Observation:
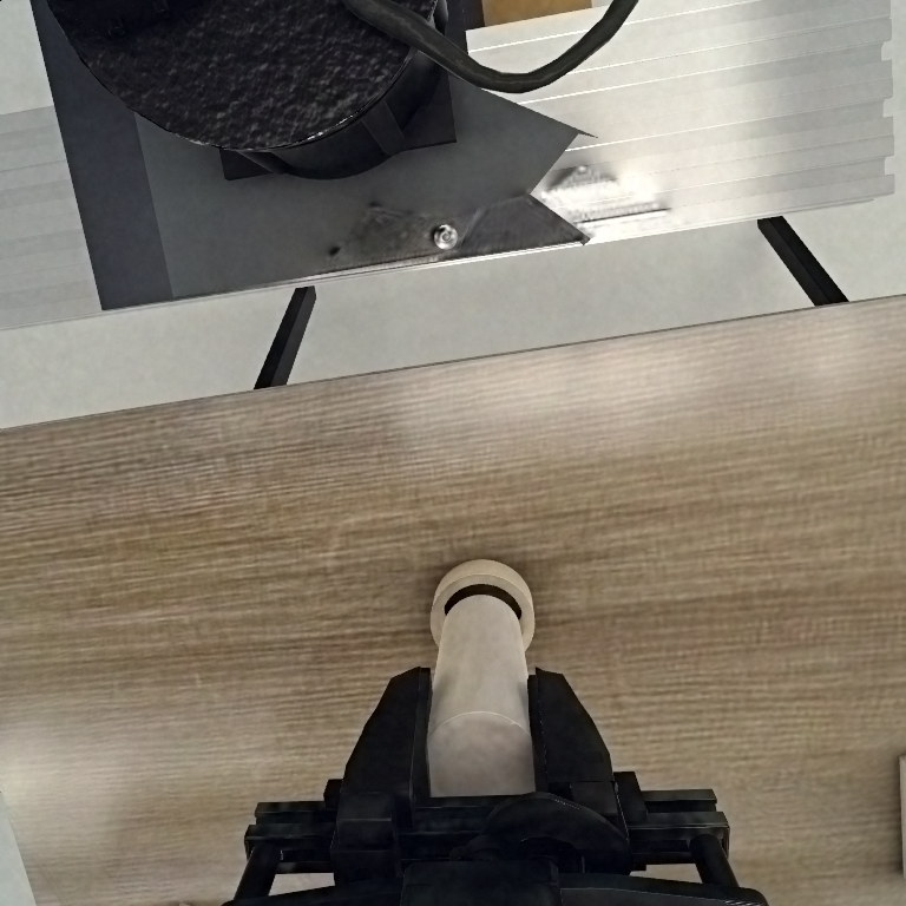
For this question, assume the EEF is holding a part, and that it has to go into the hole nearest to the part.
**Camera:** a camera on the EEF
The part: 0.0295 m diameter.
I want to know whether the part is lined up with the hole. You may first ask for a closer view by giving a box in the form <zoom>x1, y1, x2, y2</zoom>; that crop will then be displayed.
<zoom>280, 500, 650, 870</zoom>
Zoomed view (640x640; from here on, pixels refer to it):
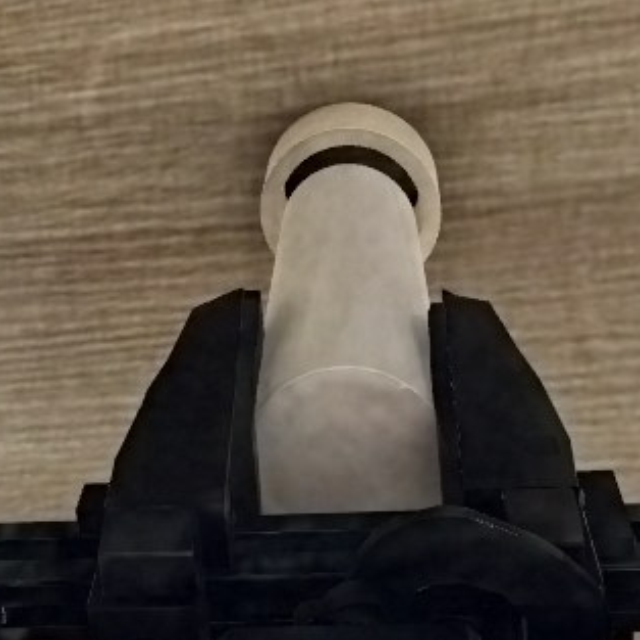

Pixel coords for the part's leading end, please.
(348, 229)

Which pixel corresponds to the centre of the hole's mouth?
(350, 213)

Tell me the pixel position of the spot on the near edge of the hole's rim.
(353, 145)

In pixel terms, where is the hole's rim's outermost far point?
(347, 279)

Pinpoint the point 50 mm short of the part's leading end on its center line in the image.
(348, 332)

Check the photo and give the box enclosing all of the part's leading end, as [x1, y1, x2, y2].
[281, 163, 416, 294]

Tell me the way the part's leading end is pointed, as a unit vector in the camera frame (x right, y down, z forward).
[0.05, -0.08, 1.00]

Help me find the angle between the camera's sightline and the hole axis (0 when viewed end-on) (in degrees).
26°

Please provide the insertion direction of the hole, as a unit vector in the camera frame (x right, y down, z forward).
[0.06, -0.19, 0.98]

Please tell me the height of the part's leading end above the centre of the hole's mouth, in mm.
7.9 mm

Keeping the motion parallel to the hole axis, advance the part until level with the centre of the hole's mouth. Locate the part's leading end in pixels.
(349, 212)

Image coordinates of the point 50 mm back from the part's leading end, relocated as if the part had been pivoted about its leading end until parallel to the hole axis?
(343, 362)

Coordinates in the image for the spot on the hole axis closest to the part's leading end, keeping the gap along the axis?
(349, 229)

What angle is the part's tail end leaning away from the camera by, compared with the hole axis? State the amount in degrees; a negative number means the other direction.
-7

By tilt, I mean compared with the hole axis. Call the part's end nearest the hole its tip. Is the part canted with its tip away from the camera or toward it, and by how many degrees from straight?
Tip away from the camera, 7°
